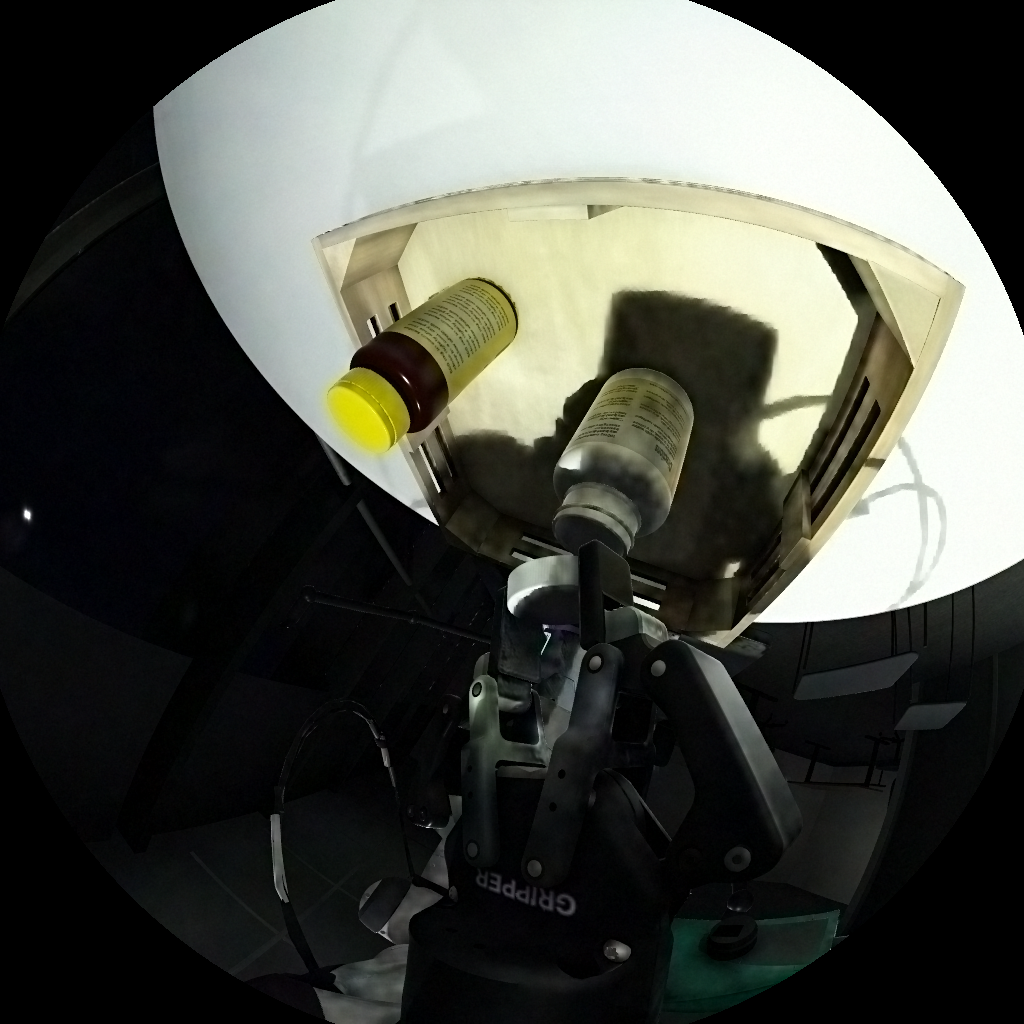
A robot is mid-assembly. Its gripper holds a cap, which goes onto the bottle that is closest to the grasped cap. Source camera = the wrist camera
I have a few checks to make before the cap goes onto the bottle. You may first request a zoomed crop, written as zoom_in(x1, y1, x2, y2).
zoom_in(450, 420, 680, 650)
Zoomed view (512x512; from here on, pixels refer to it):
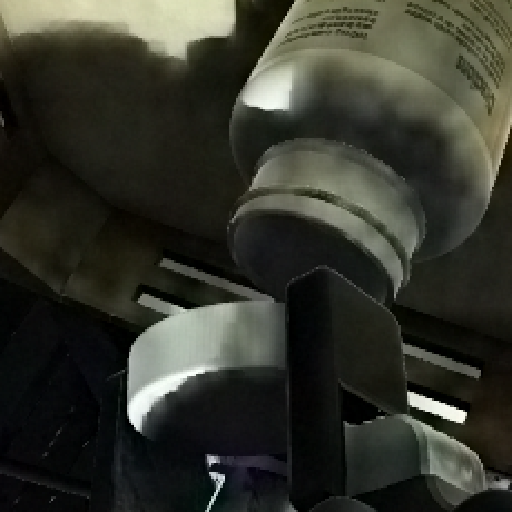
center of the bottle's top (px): [308, 270]
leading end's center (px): [245, 359]
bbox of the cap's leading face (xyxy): [129, 300, 361, 404]
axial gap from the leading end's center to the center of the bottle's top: 2.38 cm
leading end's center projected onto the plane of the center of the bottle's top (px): [298, 253]

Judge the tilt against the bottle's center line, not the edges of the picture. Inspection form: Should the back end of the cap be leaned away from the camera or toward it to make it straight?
The back end should be leaned 6° away from the camera.

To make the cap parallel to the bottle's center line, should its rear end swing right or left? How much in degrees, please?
left, 26°

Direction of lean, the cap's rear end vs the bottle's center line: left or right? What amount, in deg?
right, 26°

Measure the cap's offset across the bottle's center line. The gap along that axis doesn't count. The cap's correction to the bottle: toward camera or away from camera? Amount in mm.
Away from camera, 3.9 mm.

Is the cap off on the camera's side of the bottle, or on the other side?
the camera's side
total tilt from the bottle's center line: 27°
